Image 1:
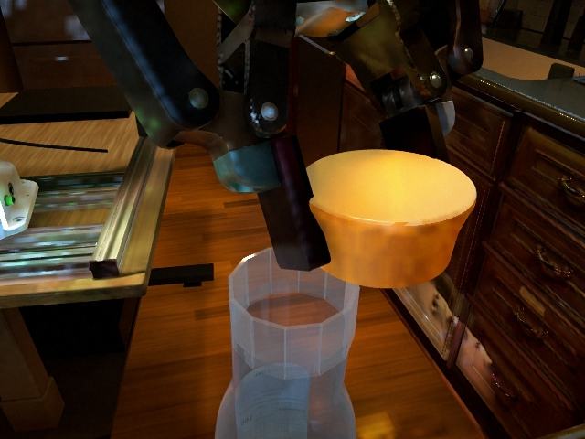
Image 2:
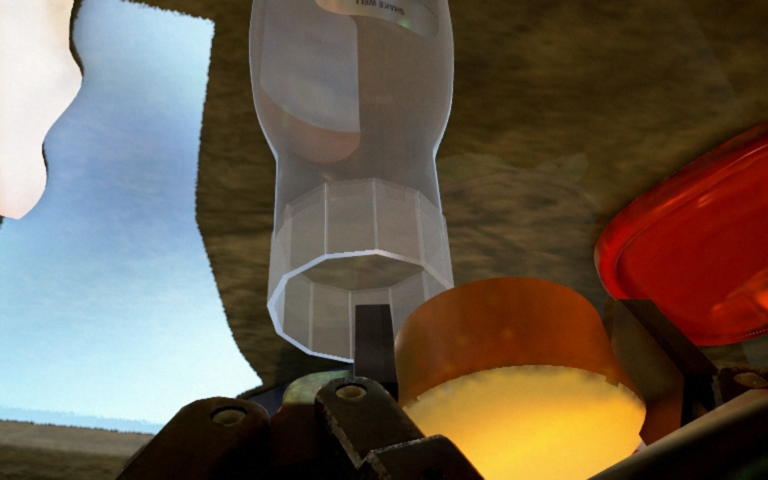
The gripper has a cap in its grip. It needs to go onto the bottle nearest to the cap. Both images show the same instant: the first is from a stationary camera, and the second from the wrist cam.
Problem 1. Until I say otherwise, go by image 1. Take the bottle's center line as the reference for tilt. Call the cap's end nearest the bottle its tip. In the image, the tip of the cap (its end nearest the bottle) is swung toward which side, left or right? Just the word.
right
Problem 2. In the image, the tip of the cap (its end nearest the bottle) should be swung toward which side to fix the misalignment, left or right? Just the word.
left
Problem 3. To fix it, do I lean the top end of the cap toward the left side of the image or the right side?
Right side
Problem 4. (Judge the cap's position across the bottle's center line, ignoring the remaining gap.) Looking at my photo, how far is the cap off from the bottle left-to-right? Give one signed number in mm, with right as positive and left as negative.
+25.9 mm
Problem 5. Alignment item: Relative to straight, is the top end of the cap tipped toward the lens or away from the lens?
The top end is tipped 1.9° away from the lens.
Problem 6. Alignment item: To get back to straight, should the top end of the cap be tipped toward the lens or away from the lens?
The top end should be tipped 1.9° toward the lens.
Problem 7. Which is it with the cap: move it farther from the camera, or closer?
Move it closer to the camera, 14.1 mm.
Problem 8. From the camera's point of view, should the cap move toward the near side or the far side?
Toward the near side.
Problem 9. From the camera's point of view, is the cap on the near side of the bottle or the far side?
The far side.
